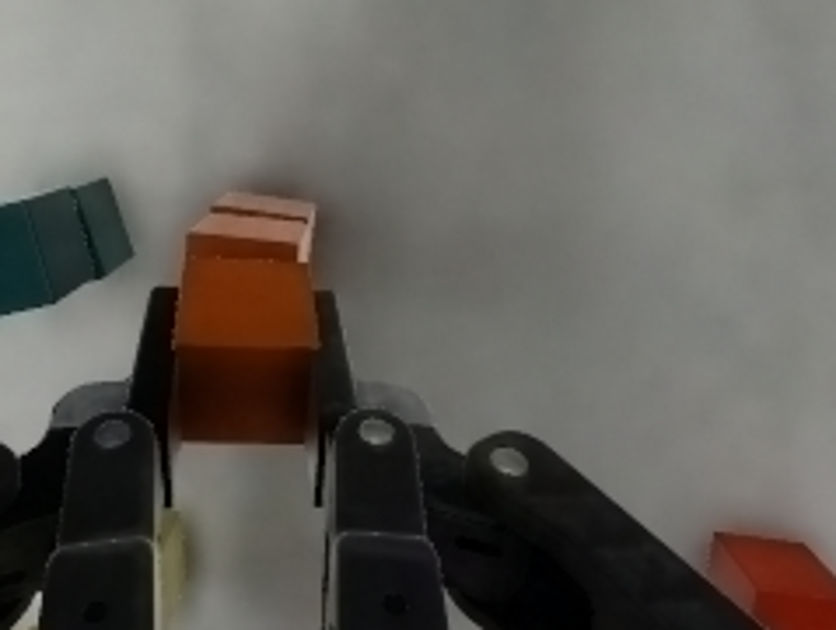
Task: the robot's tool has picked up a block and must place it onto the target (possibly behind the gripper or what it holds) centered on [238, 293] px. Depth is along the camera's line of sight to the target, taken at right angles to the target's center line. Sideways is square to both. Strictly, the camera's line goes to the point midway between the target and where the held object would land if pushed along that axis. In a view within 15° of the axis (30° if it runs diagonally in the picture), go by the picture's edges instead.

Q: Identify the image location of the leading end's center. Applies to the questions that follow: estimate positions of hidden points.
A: [244, 306]

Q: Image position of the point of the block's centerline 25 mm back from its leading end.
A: [243, 396]

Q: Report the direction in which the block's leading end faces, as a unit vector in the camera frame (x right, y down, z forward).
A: [-0.05, -0.53, 0.85]

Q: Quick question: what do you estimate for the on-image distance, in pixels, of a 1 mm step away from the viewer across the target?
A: 4.3

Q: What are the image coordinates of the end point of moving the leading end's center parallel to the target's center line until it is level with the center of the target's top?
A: [251, 294]

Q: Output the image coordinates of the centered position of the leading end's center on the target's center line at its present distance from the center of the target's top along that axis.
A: [230, 305]

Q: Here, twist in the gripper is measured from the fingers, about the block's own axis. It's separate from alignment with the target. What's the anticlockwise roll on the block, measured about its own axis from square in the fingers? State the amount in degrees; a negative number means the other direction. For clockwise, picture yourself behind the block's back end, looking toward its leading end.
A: -2

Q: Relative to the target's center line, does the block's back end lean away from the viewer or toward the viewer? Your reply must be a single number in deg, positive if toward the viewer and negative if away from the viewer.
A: -16

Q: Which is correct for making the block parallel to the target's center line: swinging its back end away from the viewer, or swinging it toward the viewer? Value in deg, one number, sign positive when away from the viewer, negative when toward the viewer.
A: -16

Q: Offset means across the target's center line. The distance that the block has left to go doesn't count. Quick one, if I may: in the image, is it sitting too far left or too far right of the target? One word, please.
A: right

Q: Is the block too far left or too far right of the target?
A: right

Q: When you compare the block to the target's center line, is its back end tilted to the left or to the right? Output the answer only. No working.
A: Right

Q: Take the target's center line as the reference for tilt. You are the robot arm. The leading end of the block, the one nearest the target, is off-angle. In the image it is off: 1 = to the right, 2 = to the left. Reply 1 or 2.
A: 2
